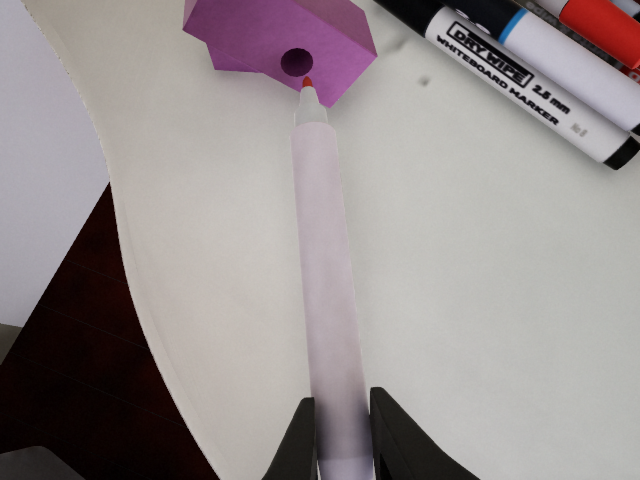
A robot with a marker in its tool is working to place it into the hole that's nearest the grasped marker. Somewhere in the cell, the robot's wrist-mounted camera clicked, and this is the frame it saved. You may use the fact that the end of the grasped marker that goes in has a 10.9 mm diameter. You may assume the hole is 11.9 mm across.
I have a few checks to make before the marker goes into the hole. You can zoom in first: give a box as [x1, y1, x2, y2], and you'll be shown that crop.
[210, 0, 410, 200]
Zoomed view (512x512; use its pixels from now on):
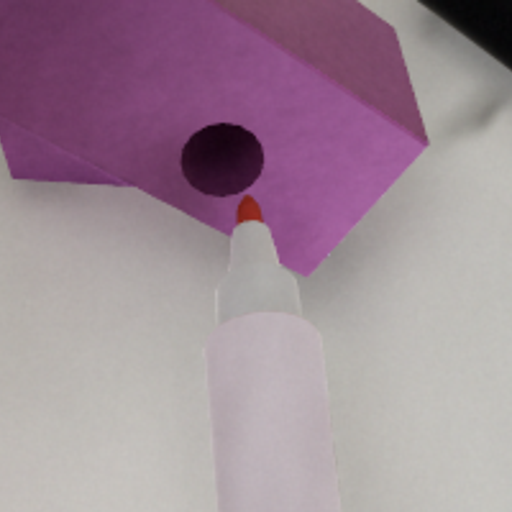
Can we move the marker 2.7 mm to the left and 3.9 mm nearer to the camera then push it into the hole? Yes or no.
No. That move goes the wrong way. Swing the marker's tail end 2.3° to the right and 11.3° nearer to the camera, pivoting on its leading end. Move the marker 2.7 mm to the left and 3.9 mm further from the camera. Then slide it straight in.
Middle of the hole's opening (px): (222, 161)
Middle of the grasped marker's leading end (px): (247, 197)
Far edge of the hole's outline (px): (228, 196)
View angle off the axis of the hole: 35.9°
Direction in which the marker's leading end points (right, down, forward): [-0.09, -0.93, 0.34]
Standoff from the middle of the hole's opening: 13.7 mm
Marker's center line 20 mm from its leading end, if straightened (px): (263, 301)
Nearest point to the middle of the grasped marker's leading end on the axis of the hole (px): (231, 224)
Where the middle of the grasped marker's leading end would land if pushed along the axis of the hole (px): (237, 133)
